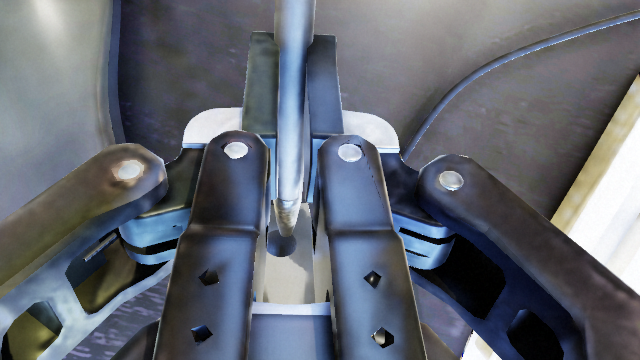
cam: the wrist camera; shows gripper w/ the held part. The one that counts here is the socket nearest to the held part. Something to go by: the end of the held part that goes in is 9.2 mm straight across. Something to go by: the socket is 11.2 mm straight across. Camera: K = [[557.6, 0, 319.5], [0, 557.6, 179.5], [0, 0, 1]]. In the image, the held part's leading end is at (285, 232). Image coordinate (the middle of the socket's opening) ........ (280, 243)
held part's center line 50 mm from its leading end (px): (290, 119)
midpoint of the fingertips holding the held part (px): (292, 65)
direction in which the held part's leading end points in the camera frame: [-0.07, 0.68, 0.73]
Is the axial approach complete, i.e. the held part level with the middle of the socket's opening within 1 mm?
yes
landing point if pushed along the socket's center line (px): (285, 233)
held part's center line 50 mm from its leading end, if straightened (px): (305, 120)
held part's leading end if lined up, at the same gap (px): (280, 242)
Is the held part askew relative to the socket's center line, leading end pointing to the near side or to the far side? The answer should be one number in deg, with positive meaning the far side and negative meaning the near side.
1
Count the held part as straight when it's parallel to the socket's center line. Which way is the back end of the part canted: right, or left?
It's canted left.
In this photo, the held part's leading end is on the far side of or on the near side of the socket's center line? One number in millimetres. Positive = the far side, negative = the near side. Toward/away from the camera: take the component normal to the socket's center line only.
4.3
